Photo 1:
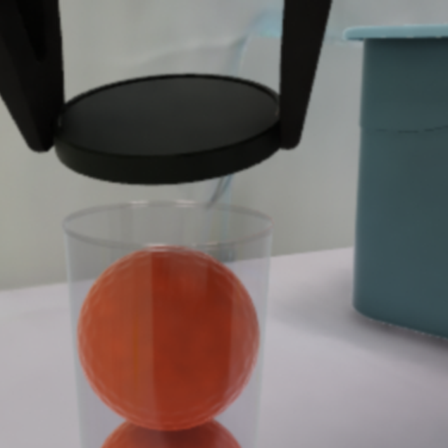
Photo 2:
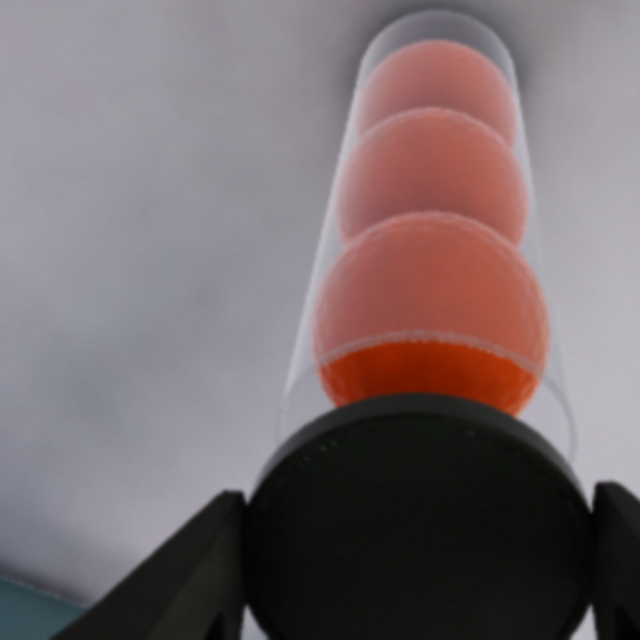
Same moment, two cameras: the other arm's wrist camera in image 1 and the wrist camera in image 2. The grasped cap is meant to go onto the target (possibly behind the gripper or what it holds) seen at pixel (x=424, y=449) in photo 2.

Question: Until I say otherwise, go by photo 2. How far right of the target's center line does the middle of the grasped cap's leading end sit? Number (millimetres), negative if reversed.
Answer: -0.5
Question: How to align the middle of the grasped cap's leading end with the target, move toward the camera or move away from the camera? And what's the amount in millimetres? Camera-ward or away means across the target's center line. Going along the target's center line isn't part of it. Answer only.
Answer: away, 0.4 mm
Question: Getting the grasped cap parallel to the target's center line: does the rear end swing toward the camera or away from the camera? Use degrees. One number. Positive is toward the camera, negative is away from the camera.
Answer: -15.1
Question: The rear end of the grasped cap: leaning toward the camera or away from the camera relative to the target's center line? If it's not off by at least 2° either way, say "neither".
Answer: toward
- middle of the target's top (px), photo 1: (168,219)
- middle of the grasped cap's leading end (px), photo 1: (169,136)
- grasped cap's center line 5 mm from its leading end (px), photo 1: (168,110)
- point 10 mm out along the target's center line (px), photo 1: (168,170)
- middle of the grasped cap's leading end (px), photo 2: (417,544)
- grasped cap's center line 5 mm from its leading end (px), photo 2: (417,571)
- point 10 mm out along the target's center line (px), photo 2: (422,504)
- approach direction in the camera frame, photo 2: [0.04, -0.57, 0.82]
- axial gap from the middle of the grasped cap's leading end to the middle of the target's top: 16.7 mm
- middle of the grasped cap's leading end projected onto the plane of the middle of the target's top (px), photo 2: (421,448)
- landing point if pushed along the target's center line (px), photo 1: (170,219)
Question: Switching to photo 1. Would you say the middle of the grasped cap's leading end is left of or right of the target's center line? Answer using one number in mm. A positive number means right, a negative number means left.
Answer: +0.4
